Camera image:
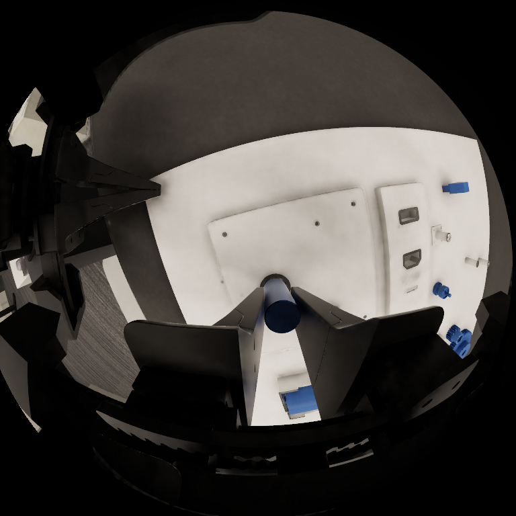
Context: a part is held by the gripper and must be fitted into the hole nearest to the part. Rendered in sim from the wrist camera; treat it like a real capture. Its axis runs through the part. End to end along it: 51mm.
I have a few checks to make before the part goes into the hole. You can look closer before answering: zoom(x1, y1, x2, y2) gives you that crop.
zoom(220, 250, 320, 350)
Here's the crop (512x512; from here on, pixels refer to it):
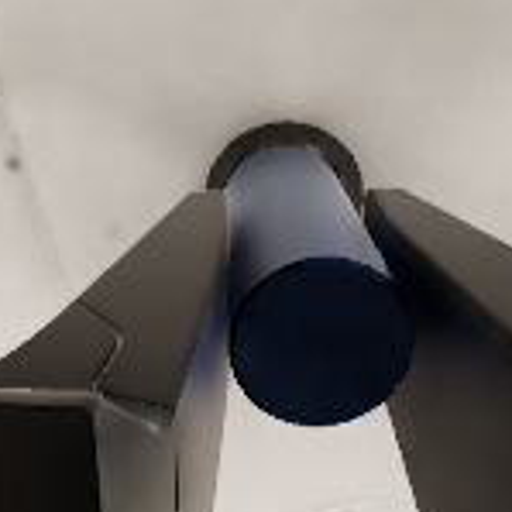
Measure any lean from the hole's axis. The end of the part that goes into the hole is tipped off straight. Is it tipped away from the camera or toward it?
away
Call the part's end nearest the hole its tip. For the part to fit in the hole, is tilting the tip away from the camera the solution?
No
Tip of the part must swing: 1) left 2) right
2
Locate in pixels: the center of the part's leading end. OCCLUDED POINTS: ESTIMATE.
(282, 203)
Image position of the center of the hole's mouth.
(284, 197)
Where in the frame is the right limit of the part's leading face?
(341, 194)
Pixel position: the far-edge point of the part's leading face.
(291, 259)
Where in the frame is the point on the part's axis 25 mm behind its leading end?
(300, 261)
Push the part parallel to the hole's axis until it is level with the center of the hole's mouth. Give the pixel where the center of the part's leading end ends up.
(281, 197)
